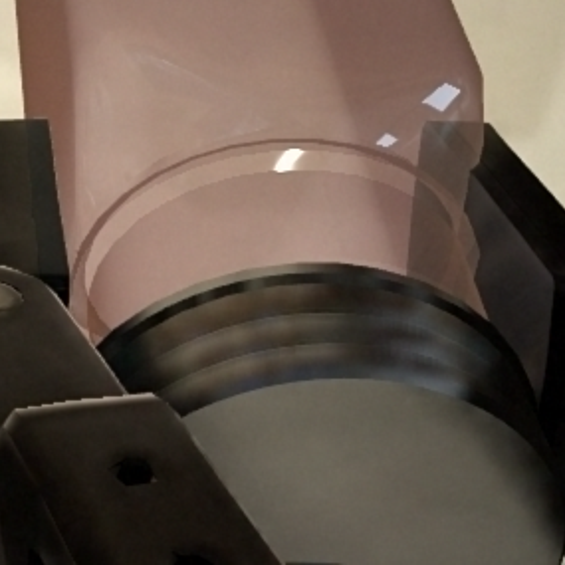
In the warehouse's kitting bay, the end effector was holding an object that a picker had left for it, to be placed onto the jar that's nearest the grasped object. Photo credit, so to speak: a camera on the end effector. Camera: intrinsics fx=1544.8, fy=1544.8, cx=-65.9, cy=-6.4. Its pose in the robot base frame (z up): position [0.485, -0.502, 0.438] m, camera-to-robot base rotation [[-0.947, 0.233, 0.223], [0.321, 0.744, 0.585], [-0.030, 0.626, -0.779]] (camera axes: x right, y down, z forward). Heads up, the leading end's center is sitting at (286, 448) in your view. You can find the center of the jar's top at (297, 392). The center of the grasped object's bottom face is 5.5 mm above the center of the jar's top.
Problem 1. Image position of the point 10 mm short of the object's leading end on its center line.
(306, 537)
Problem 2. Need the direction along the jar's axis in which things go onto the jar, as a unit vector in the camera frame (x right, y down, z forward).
[0.03, -0.63, 0.78]
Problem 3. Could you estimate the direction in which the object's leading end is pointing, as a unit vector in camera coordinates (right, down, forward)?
[0.03, -0.51, 0.86]
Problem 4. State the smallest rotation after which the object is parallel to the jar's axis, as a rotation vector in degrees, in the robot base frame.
[-8, 3, 0]
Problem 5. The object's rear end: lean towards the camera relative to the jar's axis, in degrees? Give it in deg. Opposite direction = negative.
8
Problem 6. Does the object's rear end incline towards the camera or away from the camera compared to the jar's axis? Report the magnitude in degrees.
8 degrees towards
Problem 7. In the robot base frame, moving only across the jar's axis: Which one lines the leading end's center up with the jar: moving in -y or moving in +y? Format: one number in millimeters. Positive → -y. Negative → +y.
0.3
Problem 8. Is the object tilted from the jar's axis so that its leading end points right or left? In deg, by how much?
2 degrees left
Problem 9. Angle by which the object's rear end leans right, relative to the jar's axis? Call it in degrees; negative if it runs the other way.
2
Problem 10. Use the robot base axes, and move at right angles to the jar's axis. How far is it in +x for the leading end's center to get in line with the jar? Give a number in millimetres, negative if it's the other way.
-1.8
